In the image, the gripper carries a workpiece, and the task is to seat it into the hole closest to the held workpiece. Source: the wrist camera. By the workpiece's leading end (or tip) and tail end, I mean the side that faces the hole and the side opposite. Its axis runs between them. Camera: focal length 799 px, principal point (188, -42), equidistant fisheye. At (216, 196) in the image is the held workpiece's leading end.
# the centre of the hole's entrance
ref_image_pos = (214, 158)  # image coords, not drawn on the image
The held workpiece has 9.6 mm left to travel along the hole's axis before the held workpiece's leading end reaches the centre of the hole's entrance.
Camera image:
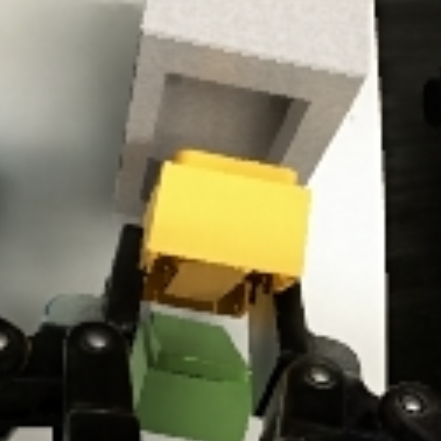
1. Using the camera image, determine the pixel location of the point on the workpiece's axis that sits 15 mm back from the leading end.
(206, 255)
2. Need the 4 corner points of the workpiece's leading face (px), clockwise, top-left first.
(177, 146), (300, 169), (245, 233), (151, 216)
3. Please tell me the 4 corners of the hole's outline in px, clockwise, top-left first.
(166, 71), (312, 101), (251, 222), (139, 200)
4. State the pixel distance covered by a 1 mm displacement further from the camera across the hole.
2.0
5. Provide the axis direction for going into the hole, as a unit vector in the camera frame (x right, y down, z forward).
[0.15, -0.70, 0.69]
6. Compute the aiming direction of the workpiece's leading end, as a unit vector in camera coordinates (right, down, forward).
[0.16, -0.81, 0.56]
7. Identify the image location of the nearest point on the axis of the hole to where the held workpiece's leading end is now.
(209, 191)
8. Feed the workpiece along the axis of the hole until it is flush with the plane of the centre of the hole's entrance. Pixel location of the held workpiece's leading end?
(221, 163)
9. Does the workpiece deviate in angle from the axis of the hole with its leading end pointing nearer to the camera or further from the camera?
Nearer
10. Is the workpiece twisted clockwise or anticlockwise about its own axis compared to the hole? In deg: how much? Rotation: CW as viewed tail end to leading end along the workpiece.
1 degree clockwise
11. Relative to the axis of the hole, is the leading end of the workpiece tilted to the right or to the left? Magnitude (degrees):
0 degrees
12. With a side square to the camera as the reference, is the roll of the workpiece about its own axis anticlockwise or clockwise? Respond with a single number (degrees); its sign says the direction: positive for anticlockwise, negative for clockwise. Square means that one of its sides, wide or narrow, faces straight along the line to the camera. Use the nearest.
-7
